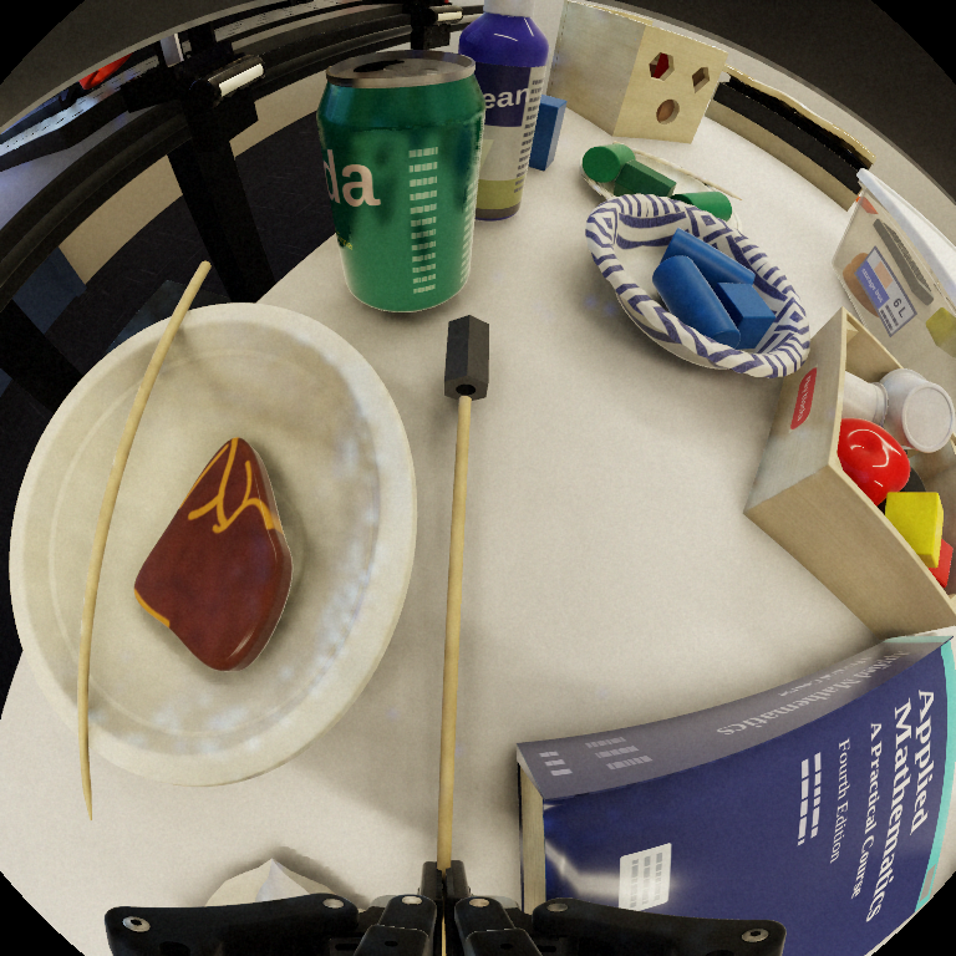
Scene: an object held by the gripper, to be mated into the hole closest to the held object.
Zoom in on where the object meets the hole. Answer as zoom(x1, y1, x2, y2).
zoom(380, 350, 510, 480)
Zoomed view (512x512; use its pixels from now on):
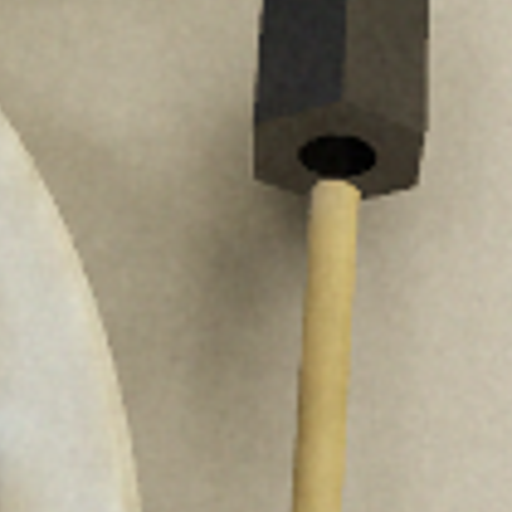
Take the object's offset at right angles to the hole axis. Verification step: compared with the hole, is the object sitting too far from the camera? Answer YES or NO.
NO
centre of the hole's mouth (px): (337,156)
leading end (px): (335,190)
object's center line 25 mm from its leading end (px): (320,429)
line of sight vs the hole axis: 56.1°
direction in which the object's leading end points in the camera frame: [0.04, -0.93, 0.37]
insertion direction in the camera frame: [0.02, -0.93, 0.38]
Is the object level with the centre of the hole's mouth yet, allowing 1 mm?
no
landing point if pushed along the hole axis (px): (337,136)
